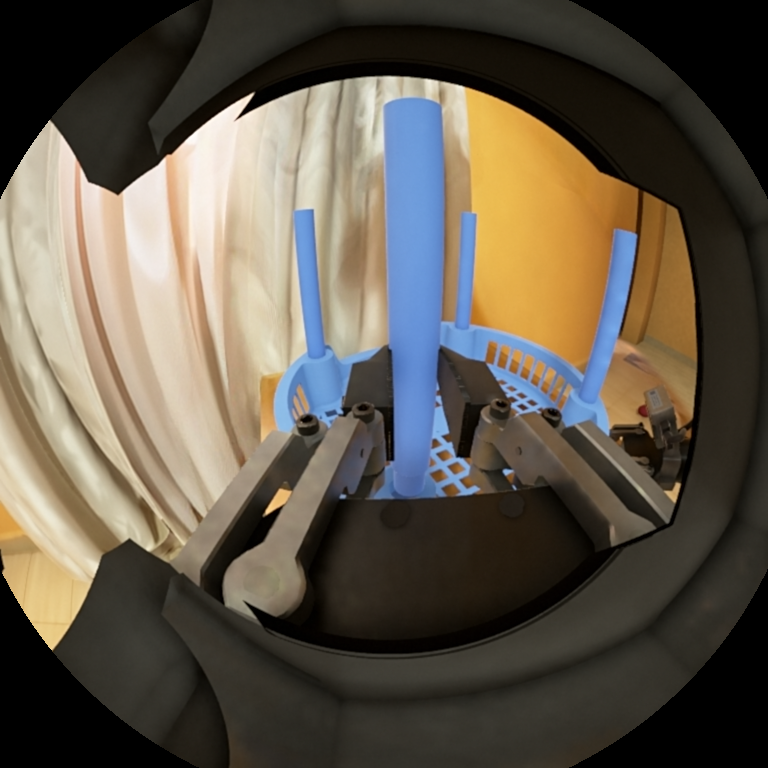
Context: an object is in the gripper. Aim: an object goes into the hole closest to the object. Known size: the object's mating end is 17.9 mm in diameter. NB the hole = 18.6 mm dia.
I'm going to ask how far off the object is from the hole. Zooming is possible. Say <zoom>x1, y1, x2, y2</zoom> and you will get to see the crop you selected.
<zoom>310, 380, 470, 540</zoom>
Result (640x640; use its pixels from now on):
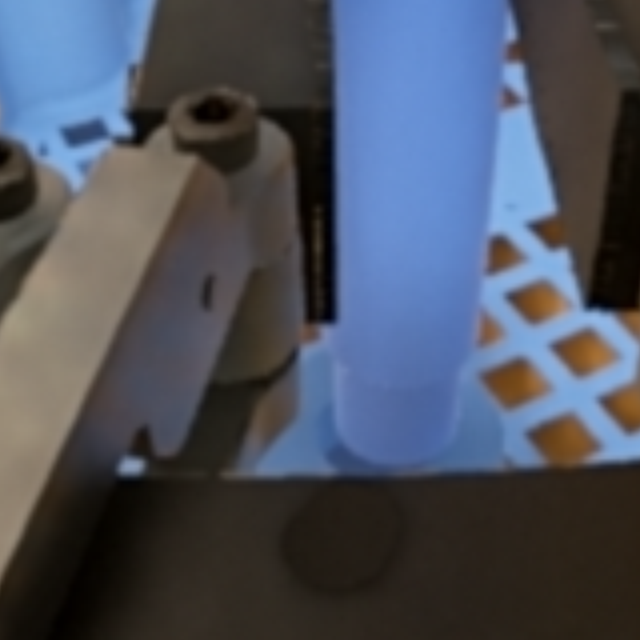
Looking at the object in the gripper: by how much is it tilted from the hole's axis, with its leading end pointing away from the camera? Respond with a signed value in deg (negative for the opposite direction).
0
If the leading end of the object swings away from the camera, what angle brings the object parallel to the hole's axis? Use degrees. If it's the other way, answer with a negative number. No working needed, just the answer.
0
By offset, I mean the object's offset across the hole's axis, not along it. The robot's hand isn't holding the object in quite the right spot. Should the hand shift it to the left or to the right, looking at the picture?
It should shift it to the left.
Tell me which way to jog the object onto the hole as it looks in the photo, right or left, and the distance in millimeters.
Left, 2.9 millimeters
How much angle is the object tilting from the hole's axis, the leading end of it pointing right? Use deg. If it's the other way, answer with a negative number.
+1
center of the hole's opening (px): (376, 432)
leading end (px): (396, 422)
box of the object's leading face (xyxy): [335, 377, 456, 470]
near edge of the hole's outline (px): (372, 481)
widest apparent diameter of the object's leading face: 122 px
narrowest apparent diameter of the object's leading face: 92 px
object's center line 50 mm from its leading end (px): (408, 157)
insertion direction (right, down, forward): [0.02, 0.86, 0.51]
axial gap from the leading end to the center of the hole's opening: 5.0 mm
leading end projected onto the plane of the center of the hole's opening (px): (394, 443)
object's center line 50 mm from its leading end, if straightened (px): (412, 156)
